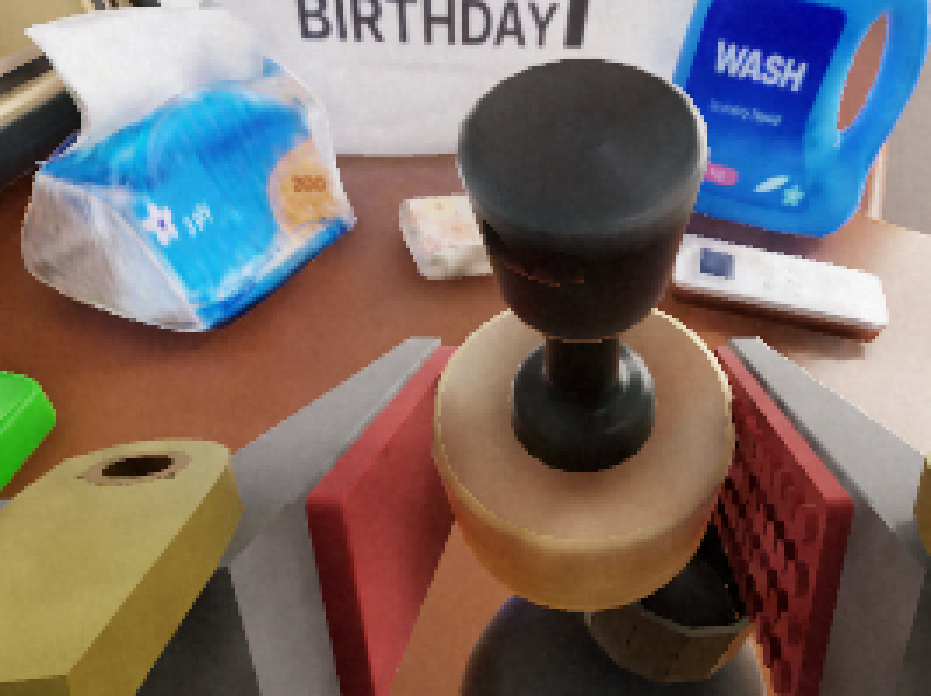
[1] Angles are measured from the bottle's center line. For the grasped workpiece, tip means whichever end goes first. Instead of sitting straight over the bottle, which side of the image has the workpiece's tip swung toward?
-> Right

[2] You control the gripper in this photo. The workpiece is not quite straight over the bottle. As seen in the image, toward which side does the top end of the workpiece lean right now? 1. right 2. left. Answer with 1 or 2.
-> 2

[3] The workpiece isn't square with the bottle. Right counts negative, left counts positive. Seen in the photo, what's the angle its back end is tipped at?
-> 5°

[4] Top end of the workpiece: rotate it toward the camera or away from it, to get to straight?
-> Away

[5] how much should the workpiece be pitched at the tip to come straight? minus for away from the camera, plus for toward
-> +14°

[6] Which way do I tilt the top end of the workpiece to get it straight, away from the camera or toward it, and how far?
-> Away from the camera, 14 degrees

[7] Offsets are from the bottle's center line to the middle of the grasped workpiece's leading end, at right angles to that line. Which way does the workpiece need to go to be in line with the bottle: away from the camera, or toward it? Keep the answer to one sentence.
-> It needs to go away from the camera.

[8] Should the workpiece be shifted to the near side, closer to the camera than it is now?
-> No

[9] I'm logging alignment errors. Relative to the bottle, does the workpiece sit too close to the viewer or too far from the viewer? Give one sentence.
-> It sits too close to the viewer.

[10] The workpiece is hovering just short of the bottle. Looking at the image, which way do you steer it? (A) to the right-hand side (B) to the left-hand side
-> A
